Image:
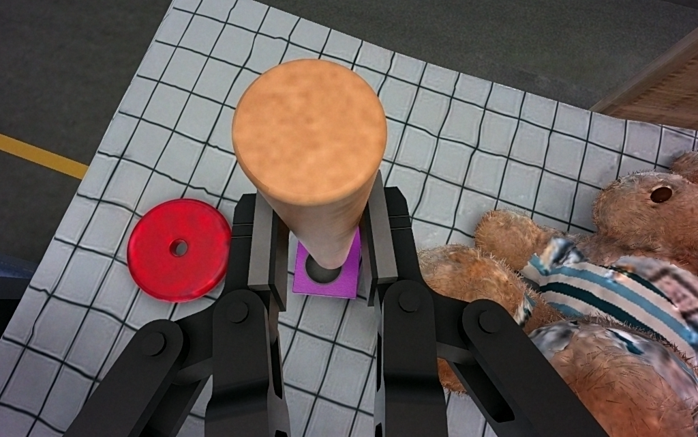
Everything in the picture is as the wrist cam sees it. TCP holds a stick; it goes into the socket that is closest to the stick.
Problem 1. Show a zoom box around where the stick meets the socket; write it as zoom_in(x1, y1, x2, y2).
zoom_in(290, 190, 390, 290)
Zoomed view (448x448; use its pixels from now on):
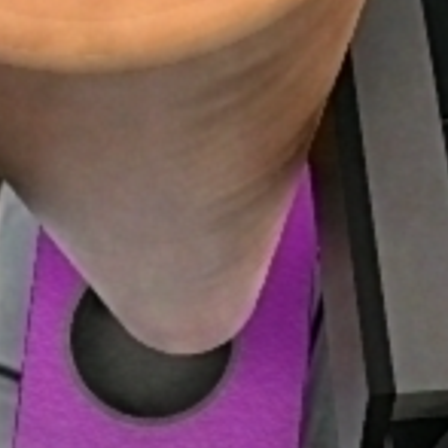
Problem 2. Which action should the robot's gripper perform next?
Tilt the stick's back end 3° toward the top of the picture, pivoting on its lower end. Shift the stick 6.5 mm to the left and 7.9 mm toward the bottom of the picture. Then slide it straight in.
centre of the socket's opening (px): (151, 335)
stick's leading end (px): (183, 277)
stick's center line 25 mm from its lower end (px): (181, 264)
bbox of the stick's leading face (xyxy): [107, 202, 259, 354]
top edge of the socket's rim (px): (153, 255)
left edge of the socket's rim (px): (70, 335)
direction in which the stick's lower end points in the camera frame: [-0.03, 0.18, 0.98]
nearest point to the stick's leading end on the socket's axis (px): (147, 321)
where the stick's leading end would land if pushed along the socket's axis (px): (186, 294)
